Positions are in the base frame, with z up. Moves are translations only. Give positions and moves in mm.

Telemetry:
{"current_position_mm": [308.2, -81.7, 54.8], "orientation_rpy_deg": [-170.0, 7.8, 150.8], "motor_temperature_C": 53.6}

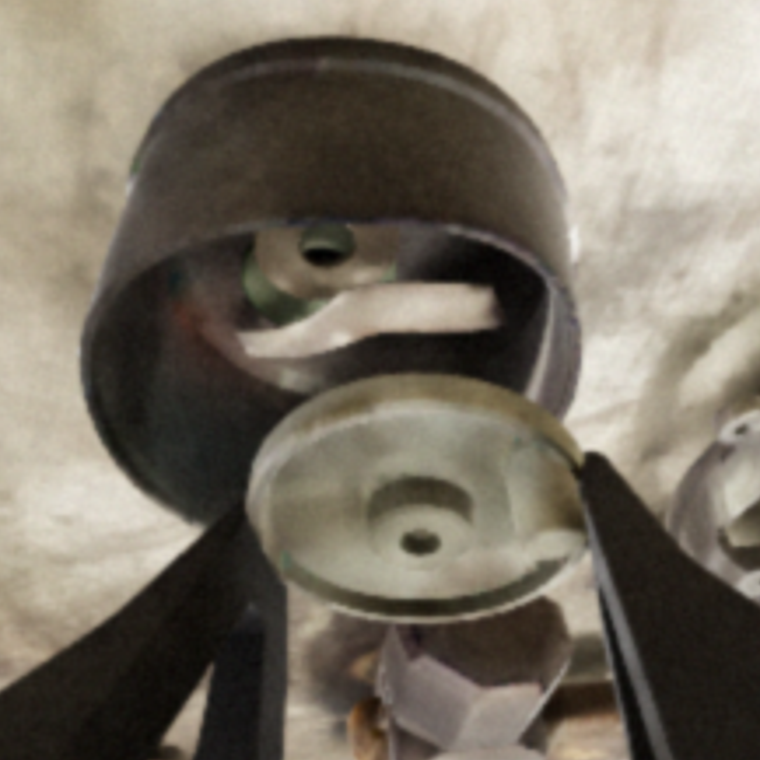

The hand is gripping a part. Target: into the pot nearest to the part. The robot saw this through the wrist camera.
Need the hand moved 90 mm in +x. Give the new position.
[398.2, -81.7, 54.8]
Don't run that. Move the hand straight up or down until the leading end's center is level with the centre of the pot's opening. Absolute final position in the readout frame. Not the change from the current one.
[308.2, -81.7, 38.7]
